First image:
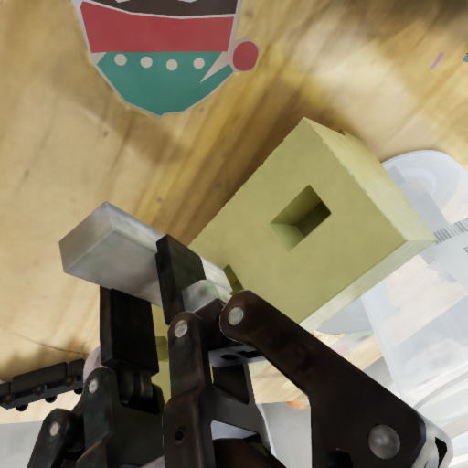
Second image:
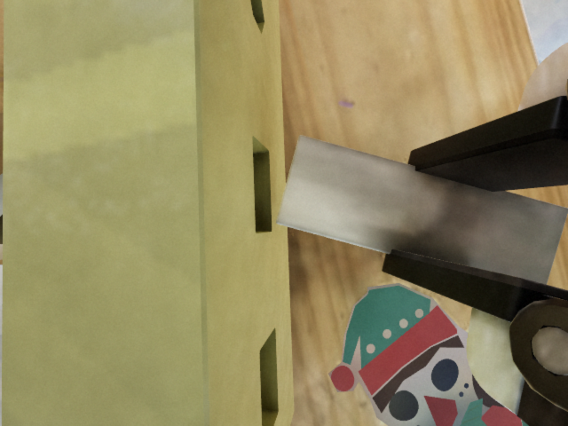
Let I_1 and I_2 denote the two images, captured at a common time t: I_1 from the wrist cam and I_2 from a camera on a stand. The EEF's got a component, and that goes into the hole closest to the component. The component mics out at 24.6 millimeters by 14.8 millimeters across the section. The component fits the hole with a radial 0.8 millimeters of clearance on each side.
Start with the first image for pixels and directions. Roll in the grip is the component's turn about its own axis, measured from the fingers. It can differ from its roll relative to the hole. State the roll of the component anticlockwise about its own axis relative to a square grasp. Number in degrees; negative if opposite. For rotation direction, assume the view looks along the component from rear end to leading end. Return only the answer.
4.1

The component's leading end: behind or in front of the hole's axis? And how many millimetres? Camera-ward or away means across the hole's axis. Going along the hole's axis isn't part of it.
behind, 2.1 mm

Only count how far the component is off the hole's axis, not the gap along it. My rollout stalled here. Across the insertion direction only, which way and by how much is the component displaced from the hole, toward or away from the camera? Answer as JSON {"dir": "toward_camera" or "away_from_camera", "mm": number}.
{"dir": "away_from_camera", "mm": 2.1}

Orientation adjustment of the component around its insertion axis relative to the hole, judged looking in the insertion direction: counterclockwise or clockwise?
clockwise

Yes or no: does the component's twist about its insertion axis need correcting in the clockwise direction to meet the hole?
Yes

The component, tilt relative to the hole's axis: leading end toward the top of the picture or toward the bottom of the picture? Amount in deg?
down, 20.0°

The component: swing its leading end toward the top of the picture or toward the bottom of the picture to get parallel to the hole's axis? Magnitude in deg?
up, 20.0°

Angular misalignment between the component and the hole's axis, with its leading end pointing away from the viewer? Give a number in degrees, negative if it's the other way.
9.6
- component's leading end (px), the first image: [208, 293]
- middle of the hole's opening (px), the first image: [220, 292]
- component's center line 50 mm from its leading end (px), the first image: [135, 259]
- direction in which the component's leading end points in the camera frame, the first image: [0.51, 0.37, 0.77]
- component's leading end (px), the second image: [286, 181]
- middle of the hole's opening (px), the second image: [263, 187]
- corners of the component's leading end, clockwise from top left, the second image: [299, 133], [296, 146], [276, 220], [275, 223]
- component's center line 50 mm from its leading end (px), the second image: [450, 225]
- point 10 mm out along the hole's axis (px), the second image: [296, 185]
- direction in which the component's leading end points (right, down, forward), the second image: [-0.97, -0.26, -0.01]
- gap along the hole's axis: 6.8 mm
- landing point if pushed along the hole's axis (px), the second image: [264, 183]
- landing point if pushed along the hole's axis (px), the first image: [217, 291]

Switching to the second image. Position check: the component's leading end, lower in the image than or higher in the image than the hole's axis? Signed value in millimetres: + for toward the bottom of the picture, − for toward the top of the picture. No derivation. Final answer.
-1.4

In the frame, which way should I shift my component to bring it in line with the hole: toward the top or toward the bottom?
bottom

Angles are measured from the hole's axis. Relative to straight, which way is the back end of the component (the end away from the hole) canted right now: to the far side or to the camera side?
Far side
